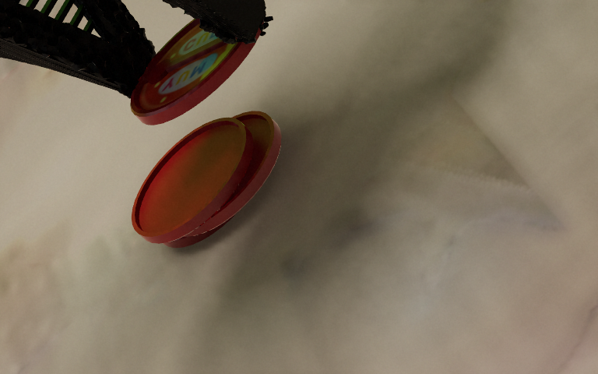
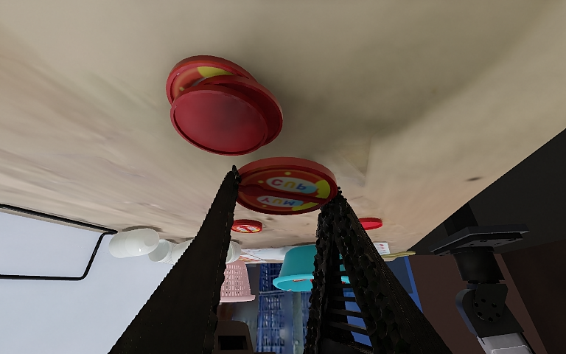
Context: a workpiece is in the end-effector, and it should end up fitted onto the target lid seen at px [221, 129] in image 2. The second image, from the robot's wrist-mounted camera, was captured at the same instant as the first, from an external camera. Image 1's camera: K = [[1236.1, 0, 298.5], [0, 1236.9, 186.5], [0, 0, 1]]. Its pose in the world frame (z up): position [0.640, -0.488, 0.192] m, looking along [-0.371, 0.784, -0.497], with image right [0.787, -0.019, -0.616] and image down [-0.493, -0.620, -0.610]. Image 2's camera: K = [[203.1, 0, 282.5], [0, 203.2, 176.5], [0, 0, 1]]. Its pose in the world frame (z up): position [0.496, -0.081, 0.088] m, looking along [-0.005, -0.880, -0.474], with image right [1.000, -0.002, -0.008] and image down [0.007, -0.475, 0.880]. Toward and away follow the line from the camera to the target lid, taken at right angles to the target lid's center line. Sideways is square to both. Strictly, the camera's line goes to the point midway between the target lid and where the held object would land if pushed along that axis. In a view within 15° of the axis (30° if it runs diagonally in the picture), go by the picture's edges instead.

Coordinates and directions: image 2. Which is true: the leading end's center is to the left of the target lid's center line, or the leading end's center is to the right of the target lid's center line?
Right
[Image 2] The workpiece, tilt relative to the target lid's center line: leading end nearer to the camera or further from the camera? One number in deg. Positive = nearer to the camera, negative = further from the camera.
-3.4
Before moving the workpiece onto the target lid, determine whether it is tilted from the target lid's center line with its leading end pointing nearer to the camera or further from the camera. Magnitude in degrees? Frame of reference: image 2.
3.4 deg further
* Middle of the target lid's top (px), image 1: (187, 175)
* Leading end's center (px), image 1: (200, 64)
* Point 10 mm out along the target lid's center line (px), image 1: (167, 156)
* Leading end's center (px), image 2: (283, 188)
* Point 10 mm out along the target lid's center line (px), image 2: (218, 144)
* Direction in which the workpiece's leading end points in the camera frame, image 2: [0.00, -0.85, 0.53]
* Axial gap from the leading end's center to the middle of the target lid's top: 32.5 mm
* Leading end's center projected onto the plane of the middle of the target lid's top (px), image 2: (284, 135)
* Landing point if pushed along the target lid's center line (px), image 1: (267, 131)
